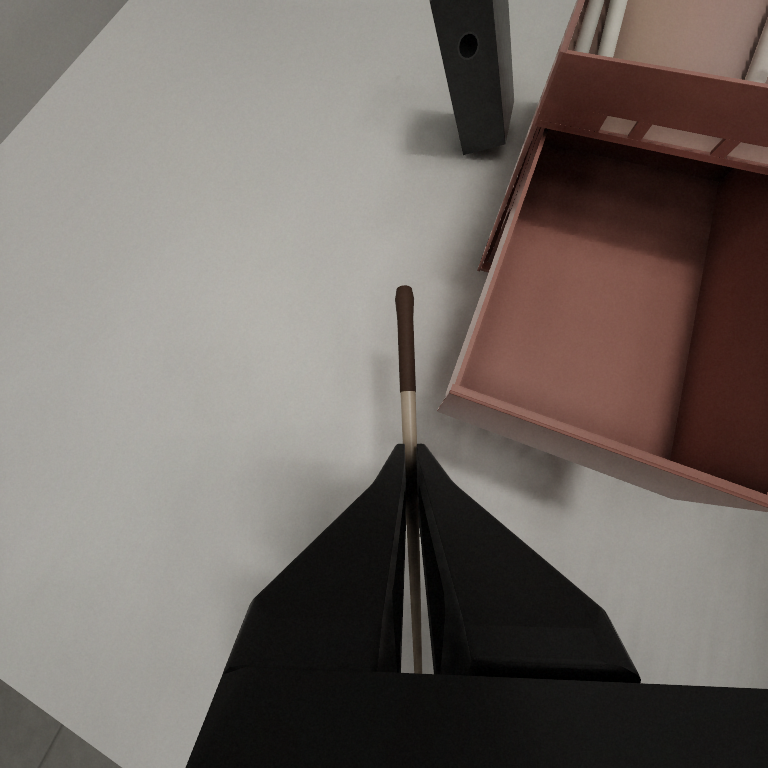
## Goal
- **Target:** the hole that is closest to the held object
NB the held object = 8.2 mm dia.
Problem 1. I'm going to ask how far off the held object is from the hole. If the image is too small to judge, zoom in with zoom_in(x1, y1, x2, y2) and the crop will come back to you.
zoom_in(150, 0, 570, 420)
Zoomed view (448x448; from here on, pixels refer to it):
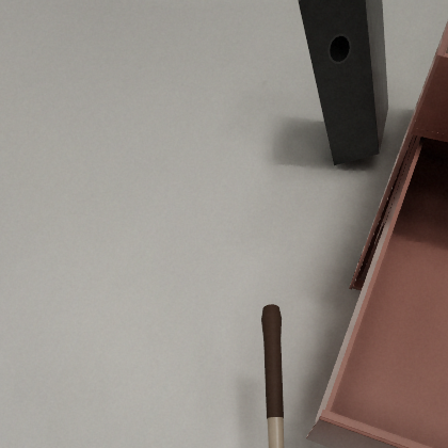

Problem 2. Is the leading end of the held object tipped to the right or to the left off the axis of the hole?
Left

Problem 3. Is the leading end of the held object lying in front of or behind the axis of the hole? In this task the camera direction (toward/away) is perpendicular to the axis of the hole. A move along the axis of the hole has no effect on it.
In front

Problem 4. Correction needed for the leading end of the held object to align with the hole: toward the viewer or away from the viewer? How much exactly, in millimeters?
2 mm away

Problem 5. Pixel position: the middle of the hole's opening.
(339, 49)

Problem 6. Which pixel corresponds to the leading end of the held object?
(271, 308)

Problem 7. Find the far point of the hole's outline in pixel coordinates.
(336, 61)

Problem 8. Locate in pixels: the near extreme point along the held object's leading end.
(272, 303)

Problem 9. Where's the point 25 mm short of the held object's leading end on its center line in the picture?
(273, 366)

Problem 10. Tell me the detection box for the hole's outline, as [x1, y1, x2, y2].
[329, 36, 349, 61]

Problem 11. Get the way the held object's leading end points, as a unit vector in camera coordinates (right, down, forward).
[-0.02, -0.98, 0.21]

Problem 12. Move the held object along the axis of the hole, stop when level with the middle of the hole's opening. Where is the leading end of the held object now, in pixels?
(340, 45)
